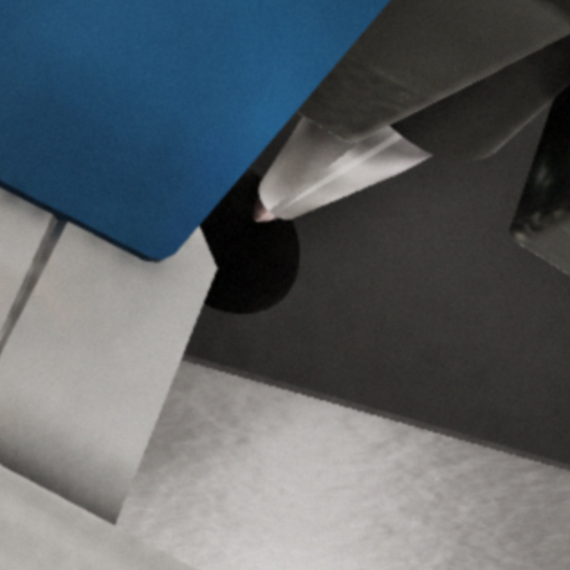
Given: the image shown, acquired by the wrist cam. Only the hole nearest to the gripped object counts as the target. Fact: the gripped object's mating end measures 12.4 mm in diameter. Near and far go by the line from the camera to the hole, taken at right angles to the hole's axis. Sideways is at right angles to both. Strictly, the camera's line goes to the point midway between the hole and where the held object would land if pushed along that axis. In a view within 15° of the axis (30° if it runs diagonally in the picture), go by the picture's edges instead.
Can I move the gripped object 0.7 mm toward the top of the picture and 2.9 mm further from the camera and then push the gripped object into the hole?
Not yet. Swing the gripped object's rear end 3° nearer to the camera, pivoting on its leading end. Then make that move, and guide it straight in.
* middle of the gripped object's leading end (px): [256, 217]
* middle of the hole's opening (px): [223, 232]
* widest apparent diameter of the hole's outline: 177 px
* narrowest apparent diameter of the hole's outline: 134 px
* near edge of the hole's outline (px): [170, 277]
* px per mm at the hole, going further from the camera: 10.0
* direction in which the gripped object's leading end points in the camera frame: [-0.44, 0.47, 0.77]
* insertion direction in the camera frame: [-0.40, 0.44, 0.80]
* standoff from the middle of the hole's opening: 7.2 mm
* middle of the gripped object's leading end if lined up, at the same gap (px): [272, 190]
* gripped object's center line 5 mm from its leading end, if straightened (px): [293, 185]
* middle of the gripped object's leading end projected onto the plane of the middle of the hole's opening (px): [207, 258]
